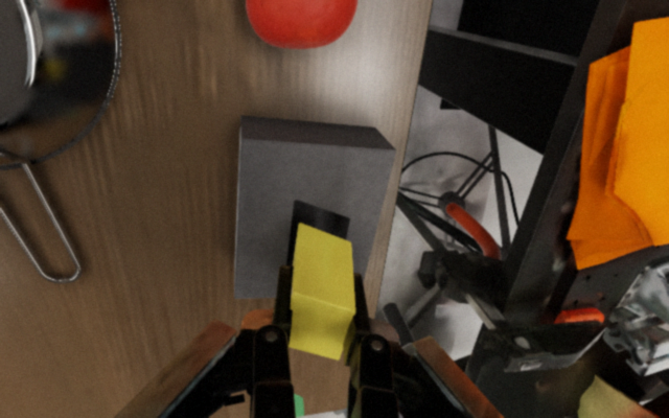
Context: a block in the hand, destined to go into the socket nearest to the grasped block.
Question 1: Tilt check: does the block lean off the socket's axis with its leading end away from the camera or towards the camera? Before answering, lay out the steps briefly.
Leading end at (320, 259)
30 mm back along its center line: (318, 309)
If it were straight, that would be at (332, 301)
The difference has a component of 5.7 px away from the camera
At about 1.61 px/mm, that's 5.7 / 1.61 = 3.5 mm
Its rear end leans asin(3.5 / 30) = 7° that way, so its leading end points towards the camera
Answer: Towards
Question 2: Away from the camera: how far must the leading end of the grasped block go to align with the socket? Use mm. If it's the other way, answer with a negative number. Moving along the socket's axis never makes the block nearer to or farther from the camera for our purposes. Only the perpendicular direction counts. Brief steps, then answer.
Leading end at (320, 259), socket at (317, 244)
Gap along the axis ≈ 6.2 mm
Pushed straight in, it lands at (317, 252)
Its miss has a component of 7.8 px away from the camera
Scale that way ≈ 1.54 px/mm
Offset = 7.8 / 1.54 = 5.1 mm
Answer: -5.1
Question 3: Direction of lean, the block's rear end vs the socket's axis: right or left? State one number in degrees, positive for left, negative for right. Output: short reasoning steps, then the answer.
Leading end at (320, 259)
30 mm back along its center line: (318, 309)
If it were straight, that would be at (332, 301)
The difference has a component of 15.5 px left
At about 2.27 px/mm, that's 15.5 / 2.27 = 6.8 mm
Its rear end leans asin(6.8 / 30) = 13° that way, so its leading end points right
Answer: 13
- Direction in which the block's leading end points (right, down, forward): [-0.01, -0.65, 0.76]
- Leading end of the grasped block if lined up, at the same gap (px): (319, 251)
